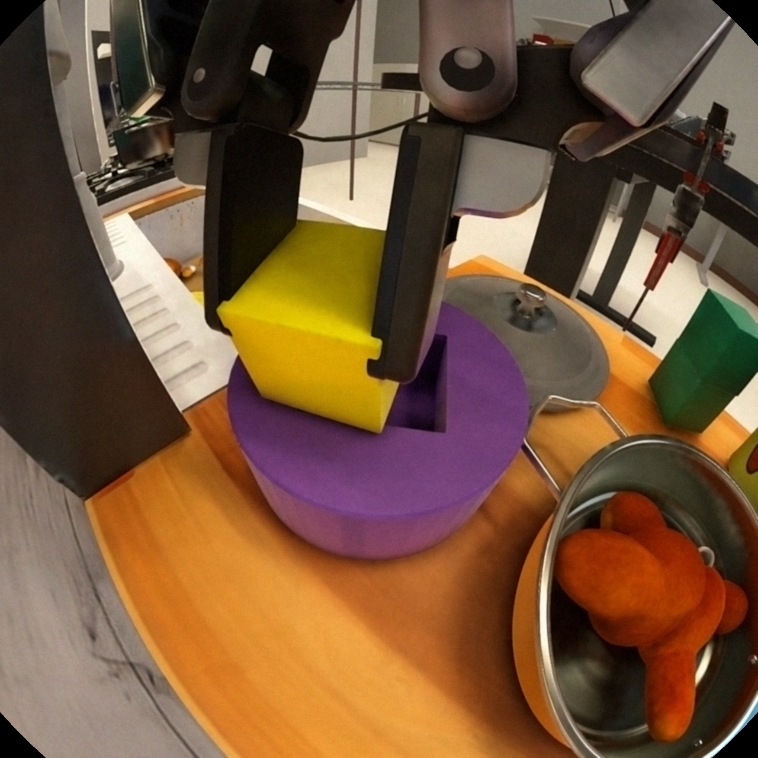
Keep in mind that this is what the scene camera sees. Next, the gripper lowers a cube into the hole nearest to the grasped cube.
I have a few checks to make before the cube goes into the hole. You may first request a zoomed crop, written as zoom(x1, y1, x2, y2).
zoom(180, 150, 570, 540)
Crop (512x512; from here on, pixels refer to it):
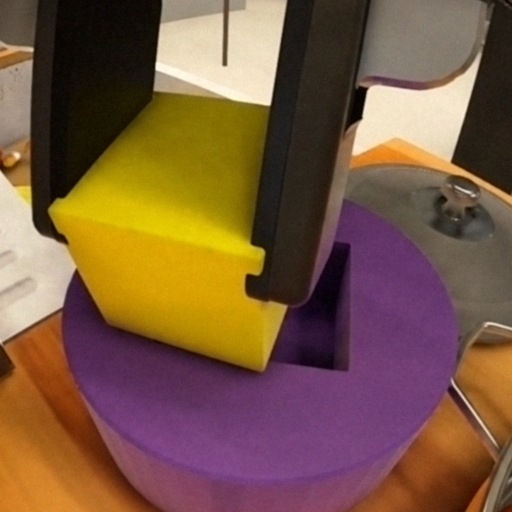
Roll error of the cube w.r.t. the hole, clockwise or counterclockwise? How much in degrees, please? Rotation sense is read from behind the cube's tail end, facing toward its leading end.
Clockwise, 10°
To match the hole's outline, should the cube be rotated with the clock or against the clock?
against
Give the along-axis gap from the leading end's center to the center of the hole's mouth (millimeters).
3.4 mm
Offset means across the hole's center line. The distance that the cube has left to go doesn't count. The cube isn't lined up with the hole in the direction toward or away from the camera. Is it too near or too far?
Too near
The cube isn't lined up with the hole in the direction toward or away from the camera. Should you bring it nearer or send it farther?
Farther
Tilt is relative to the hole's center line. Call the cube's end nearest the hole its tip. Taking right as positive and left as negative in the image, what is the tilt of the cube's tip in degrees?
4°
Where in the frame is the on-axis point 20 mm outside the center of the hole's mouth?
(272, 198)
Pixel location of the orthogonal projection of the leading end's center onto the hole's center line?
(265, 273)
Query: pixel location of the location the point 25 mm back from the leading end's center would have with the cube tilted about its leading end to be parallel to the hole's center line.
(211, 155)
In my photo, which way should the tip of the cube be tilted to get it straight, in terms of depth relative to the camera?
Toward the camera
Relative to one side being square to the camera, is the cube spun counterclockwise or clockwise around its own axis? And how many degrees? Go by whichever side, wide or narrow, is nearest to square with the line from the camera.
Clockwise, 30°
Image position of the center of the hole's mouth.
(263, 286)
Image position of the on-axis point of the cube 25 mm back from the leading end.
(195, 172)
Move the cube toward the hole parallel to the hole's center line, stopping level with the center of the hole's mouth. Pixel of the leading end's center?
(213, 292)
